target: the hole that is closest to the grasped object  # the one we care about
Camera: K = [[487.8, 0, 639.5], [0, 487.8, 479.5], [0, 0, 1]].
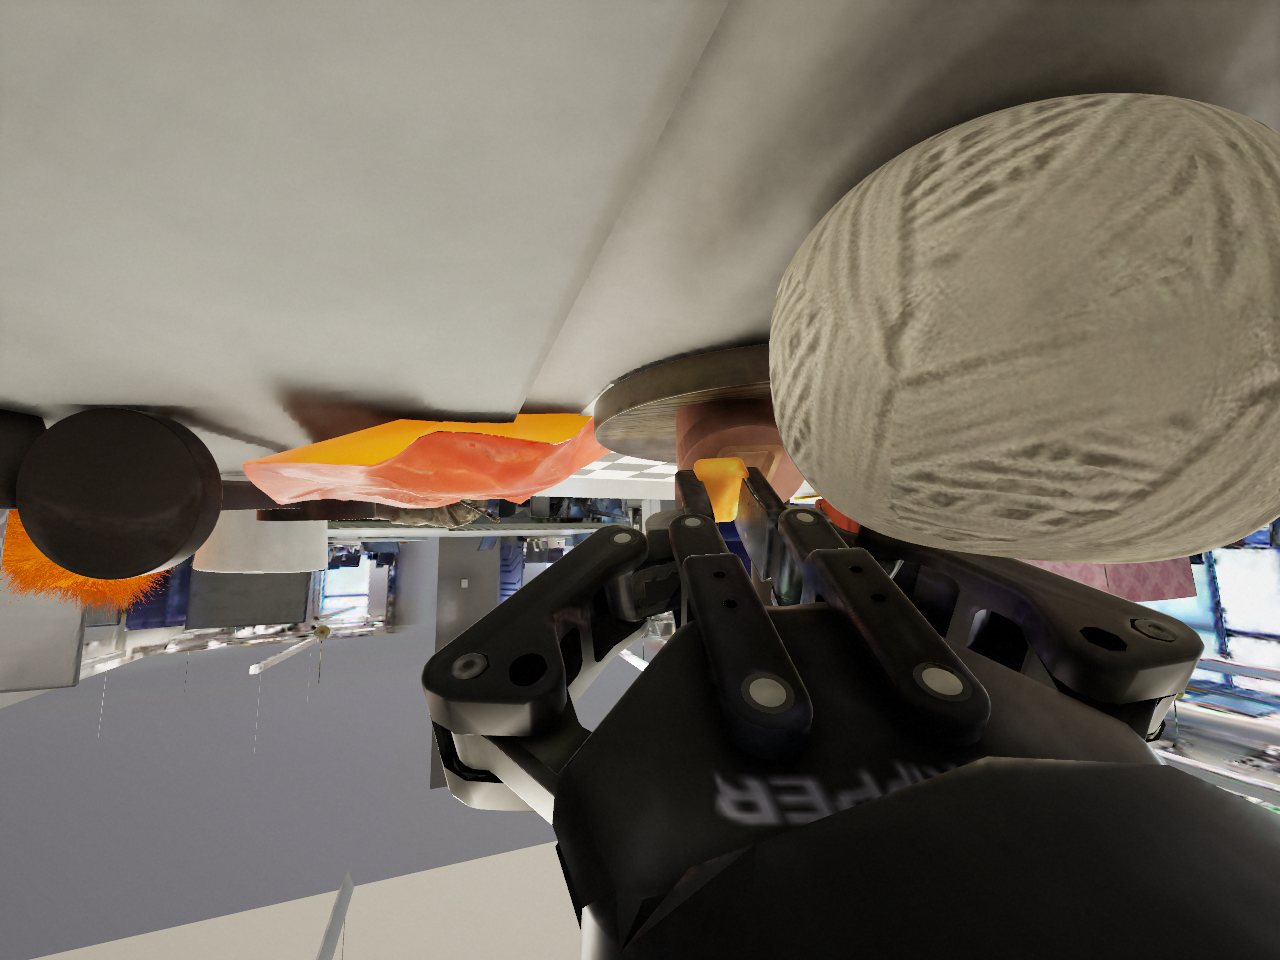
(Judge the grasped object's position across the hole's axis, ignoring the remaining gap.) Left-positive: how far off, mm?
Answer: 10.4 mm
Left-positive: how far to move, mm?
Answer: -10.4 mm
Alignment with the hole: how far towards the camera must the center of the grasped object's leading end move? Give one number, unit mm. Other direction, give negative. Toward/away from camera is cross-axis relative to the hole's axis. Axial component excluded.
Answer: -10.0
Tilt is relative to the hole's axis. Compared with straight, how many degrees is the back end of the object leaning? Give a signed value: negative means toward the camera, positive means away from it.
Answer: -6°
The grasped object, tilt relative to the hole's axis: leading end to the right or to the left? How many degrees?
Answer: left, 3°
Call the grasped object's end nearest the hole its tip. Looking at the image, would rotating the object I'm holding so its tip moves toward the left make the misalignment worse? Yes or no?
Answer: Yes
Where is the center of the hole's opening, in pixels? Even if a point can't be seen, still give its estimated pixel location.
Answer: [743, 476]
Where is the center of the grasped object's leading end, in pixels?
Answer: [713, 480]
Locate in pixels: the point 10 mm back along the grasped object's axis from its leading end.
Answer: [718, 498]
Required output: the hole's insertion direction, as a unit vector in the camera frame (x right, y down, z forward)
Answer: [-0.02, -0.69, 0.73]
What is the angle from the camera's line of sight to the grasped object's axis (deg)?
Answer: 38°
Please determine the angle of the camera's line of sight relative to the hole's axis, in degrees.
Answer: 44°
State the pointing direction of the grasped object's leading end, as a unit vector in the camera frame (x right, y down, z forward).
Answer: [-0.04, -0.60, 0.80]
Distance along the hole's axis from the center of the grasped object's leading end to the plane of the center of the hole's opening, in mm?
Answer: 9.2 mm
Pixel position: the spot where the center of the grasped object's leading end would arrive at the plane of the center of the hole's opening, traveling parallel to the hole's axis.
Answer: [710, 462]
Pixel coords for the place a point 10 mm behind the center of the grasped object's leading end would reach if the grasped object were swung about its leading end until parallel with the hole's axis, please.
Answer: [717, 500]
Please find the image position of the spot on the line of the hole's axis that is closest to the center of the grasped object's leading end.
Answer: [747, 493]
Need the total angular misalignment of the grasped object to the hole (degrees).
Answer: 7°
